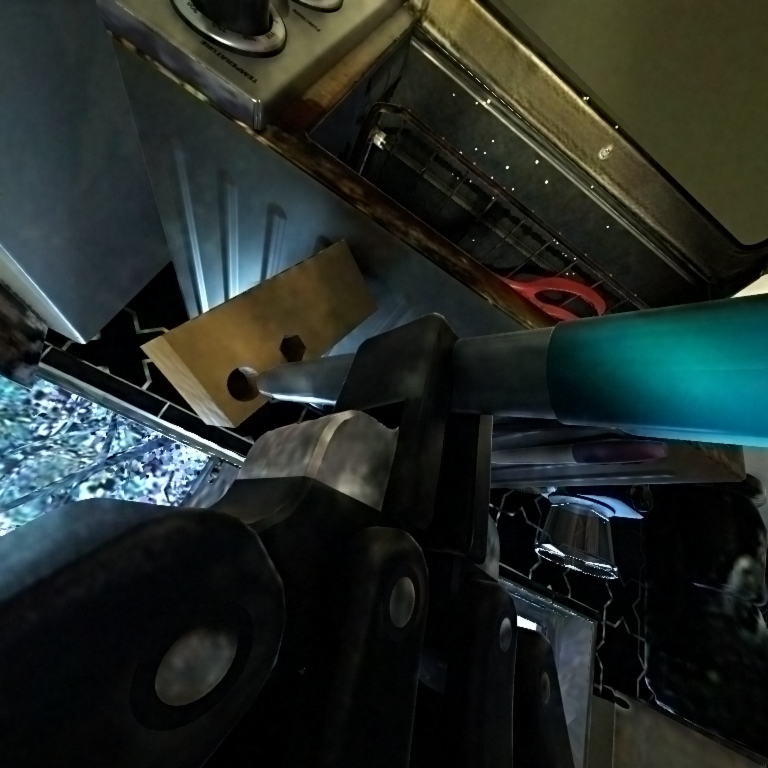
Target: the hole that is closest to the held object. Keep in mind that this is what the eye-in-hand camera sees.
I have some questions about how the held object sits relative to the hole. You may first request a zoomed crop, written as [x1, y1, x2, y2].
[160, 290, 330, 460]
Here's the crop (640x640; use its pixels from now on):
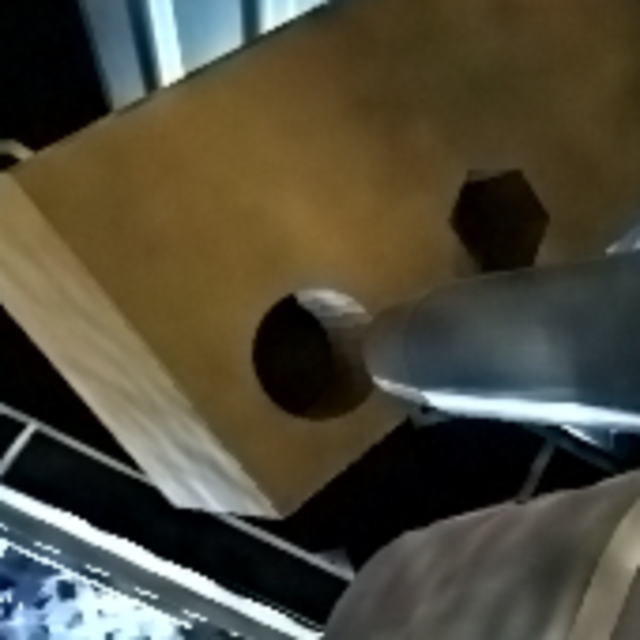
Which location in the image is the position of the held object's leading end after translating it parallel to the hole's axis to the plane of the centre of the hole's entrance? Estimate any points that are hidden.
[335, 355]
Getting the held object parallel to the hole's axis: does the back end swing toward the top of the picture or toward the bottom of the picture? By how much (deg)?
1.4° up
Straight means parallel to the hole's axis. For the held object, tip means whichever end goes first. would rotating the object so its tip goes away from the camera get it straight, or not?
no
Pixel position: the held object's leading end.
[407, 349]
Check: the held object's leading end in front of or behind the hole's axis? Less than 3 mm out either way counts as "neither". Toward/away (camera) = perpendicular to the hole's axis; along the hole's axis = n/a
neither
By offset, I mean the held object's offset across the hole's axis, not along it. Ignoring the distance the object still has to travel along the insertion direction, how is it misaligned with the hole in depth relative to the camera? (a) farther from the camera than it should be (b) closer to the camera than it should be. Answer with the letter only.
a
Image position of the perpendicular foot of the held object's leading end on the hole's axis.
[391, 348]
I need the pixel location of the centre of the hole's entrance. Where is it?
[320, 354]
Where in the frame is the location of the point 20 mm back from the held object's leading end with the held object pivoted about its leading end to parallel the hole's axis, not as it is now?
[521, 339]
